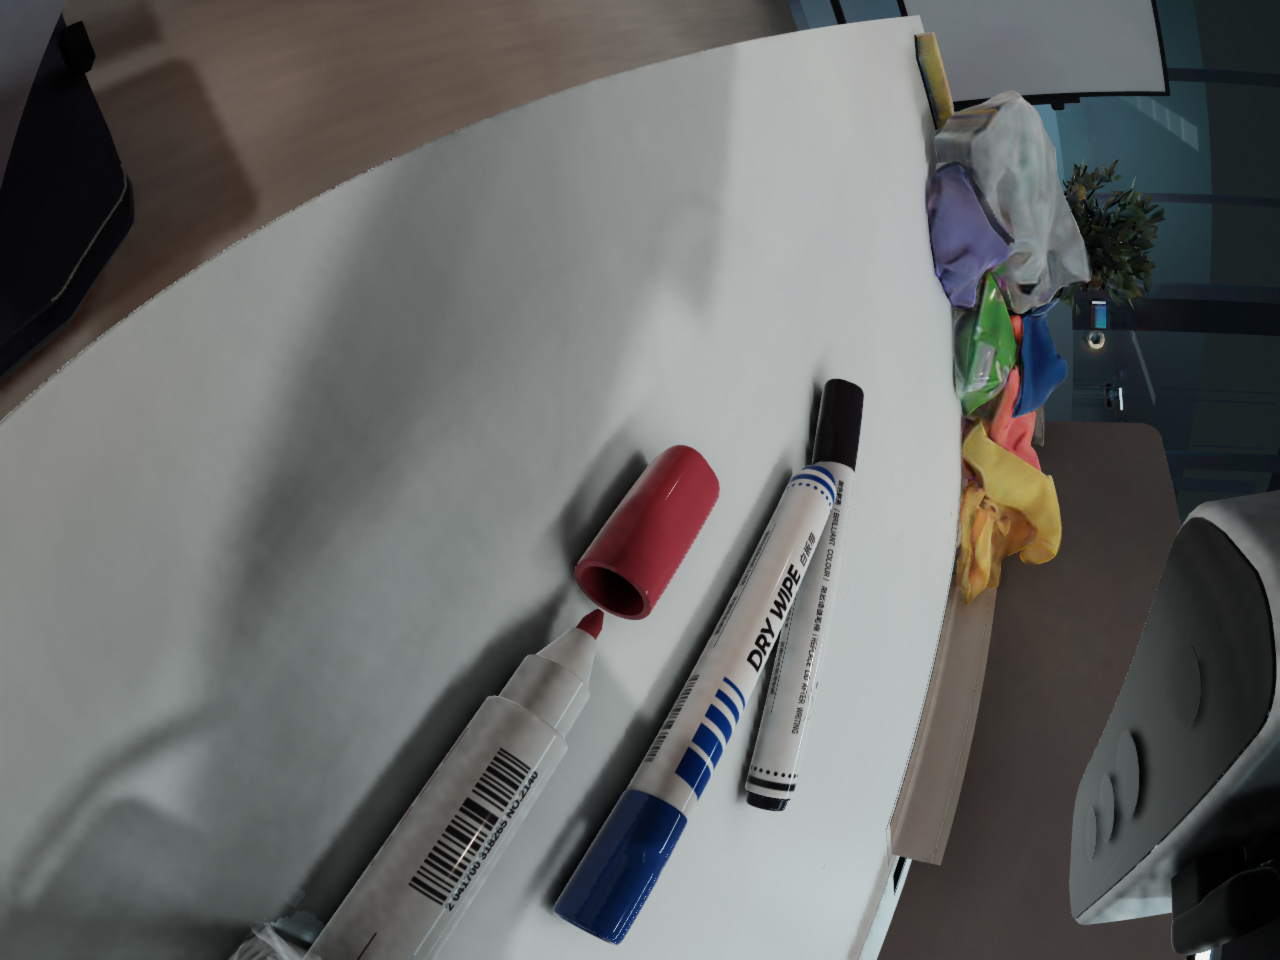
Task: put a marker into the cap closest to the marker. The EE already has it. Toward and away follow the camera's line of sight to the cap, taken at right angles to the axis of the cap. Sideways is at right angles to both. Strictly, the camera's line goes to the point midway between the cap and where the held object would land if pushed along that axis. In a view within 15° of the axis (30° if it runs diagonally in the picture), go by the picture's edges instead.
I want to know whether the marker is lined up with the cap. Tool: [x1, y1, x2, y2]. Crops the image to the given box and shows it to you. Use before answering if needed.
[450, 480, 700, 730]
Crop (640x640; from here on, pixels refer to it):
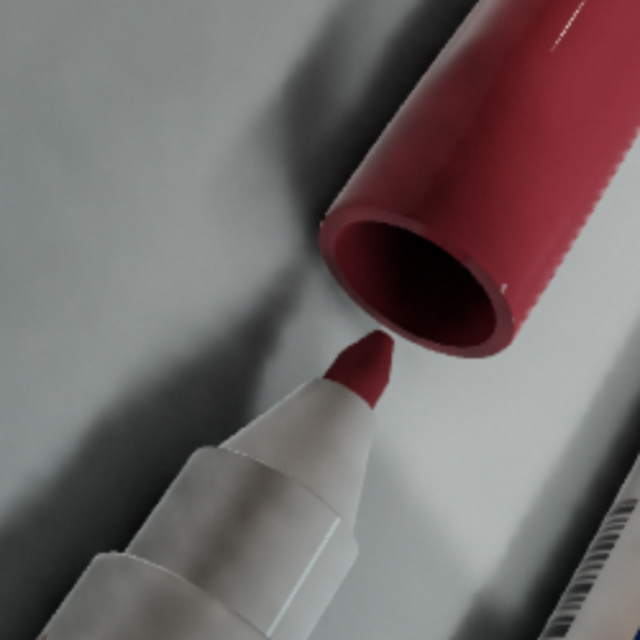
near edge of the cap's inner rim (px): (440, 246)
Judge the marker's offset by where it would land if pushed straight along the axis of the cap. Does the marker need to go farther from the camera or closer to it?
Closer to the camera, by 2.5 mm.
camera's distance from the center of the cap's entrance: 10.6 cm
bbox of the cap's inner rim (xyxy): [334, 220, 496, 346]
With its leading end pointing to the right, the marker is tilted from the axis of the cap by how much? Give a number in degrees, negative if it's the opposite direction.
-1
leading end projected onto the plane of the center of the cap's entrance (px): (406, 302)
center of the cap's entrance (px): (414, 285)
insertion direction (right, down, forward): [0.46, -0.63, 0.63]
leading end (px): (386, 334)
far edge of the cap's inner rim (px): (390, 321)
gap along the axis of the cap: 2.9 mm
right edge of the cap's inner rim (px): (491, 336)
